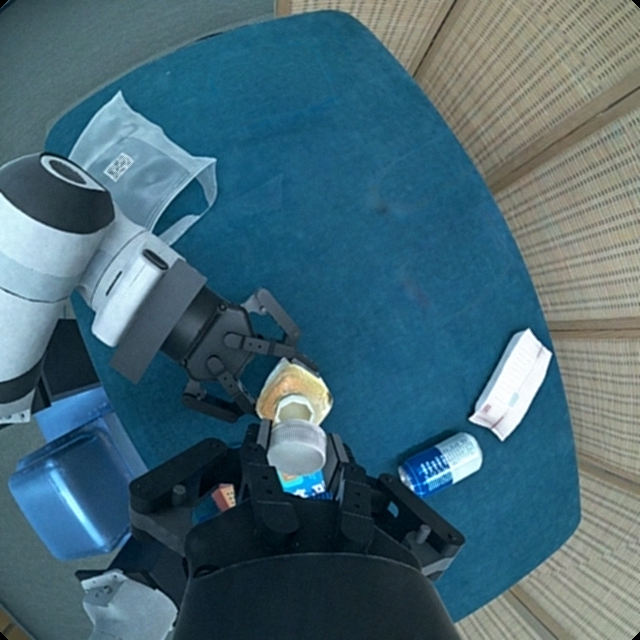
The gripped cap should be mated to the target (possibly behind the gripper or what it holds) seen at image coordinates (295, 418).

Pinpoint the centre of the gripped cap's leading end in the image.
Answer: x=297, y=438

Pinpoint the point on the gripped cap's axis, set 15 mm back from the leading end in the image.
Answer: x=295, y=457

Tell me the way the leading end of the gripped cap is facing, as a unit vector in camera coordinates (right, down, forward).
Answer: [0.01, -0.45, 0.89]

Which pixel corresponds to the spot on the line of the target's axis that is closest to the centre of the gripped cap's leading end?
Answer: x=297, y=438

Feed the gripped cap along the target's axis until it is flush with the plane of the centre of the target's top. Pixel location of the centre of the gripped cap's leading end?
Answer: x=295, y=419

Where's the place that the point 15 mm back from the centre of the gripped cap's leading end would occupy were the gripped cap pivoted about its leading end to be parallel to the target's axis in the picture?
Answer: x=297, y=447

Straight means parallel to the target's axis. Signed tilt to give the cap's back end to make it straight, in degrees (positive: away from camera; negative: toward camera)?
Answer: -28°

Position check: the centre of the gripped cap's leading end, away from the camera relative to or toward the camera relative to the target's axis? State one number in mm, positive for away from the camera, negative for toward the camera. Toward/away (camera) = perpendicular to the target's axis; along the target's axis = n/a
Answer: +0.3

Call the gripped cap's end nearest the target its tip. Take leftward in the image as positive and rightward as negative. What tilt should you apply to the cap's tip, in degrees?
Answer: 7°

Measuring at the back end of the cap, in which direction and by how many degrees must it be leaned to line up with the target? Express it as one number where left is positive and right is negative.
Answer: -7°
